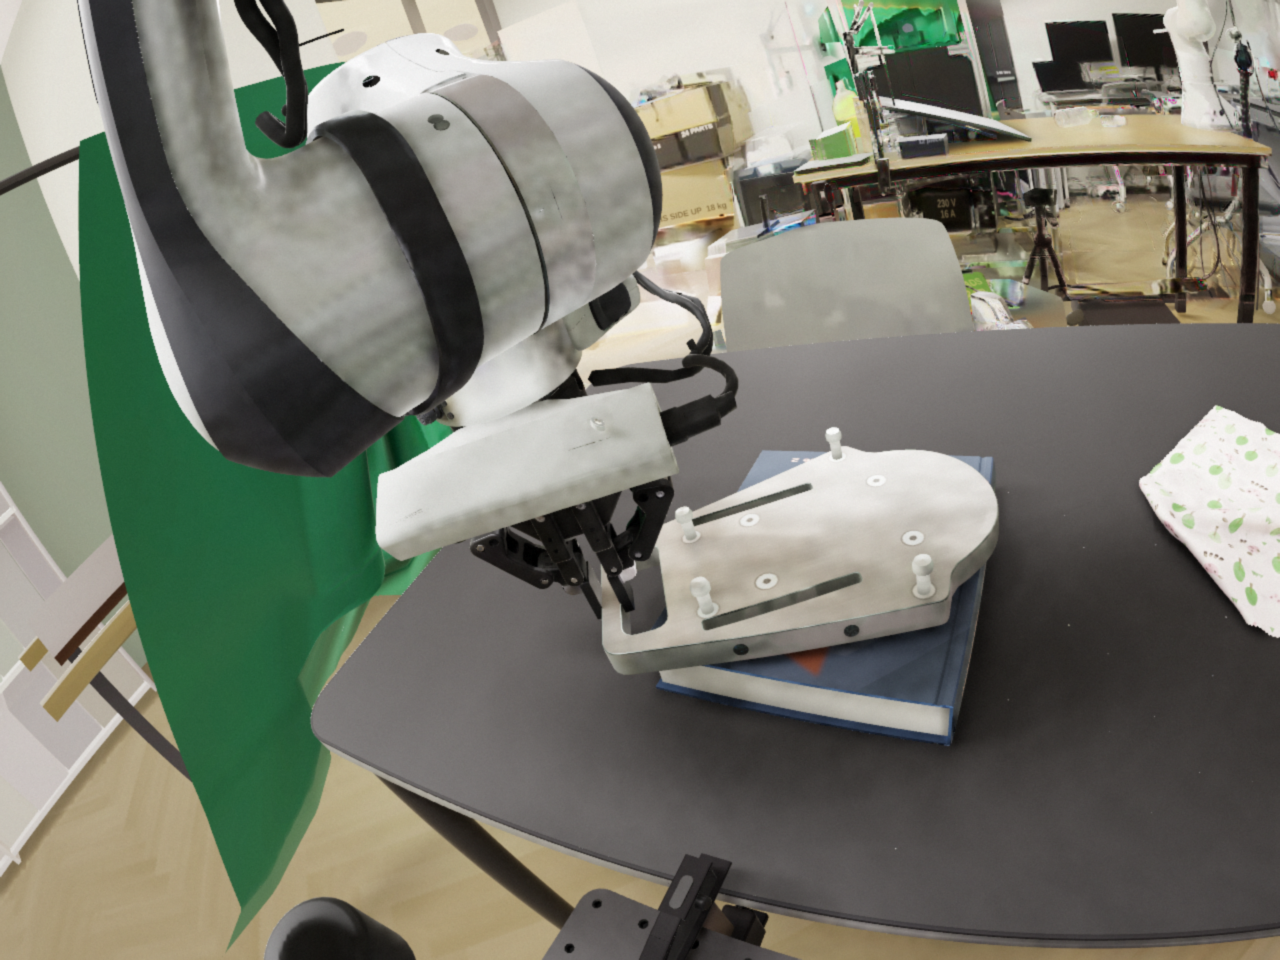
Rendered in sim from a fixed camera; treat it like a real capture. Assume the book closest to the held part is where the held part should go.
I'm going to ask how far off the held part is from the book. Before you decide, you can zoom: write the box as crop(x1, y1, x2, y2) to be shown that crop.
crop(310, 220, 1010, 920)
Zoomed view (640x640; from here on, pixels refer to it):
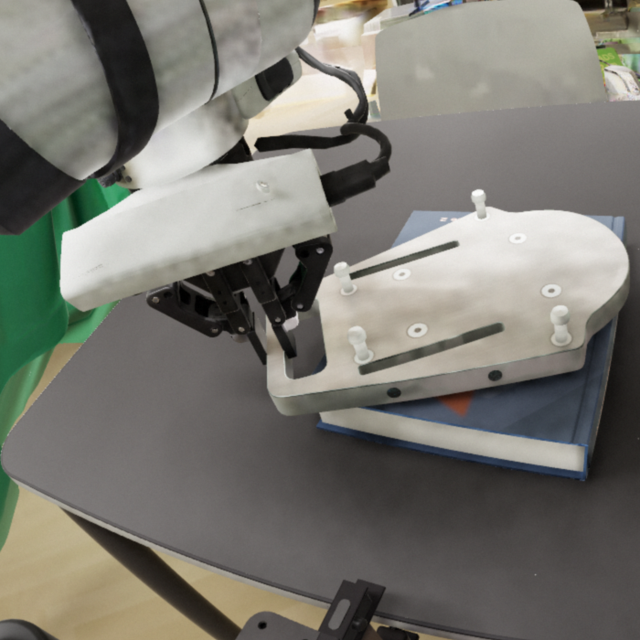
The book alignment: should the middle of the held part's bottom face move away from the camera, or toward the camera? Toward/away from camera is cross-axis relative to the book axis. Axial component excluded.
away
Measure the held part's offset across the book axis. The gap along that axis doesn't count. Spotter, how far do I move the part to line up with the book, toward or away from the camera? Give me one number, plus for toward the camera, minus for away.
-16.7 mm
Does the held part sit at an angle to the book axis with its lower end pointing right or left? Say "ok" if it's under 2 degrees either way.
ok
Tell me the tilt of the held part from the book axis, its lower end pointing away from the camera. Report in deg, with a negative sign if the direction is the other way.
-0.8
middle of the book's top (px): (468, 297)
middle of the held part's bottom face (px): (452, 311)
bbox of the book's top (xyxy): [298, 210, 600, 439]
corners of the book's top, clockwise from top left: (413, 210), (600, 214), (552, 439), (298, 393)
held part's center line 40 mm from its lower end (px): (443, 270)
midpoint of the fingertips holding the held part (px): (279, 351)
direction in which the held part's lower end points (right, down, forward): [0.31, 0.81, 0.49]
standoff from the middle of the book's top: 3.6 mm
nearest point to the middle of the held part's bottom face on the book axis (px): (467, 293)
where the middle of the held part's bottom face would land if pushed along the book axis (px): (453, 315)
